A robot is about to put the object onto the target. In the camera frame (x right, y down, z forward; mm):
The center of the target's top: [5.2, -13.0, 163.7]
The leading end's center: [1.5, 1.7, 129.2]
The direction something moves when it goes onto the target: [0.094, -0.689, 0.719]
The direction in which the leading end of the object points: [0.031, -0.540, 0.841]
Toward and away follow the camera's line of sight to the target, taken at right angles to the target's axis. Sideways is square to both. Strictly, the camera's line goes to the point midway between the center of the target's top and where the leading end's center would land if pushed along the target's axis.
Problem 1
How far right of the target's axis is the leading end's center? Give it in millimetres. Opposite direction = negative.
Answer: -1.3

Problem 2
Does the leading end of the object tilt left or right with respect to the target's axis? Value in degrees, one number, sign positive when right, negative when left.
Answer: -3

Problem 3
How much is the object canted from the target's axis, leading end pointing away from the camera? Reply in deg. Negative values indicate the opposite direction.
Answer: +11

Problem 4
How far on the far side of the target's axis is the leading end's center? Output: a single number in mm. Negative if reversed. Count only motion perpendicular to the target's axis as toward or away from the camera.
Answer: -13.3
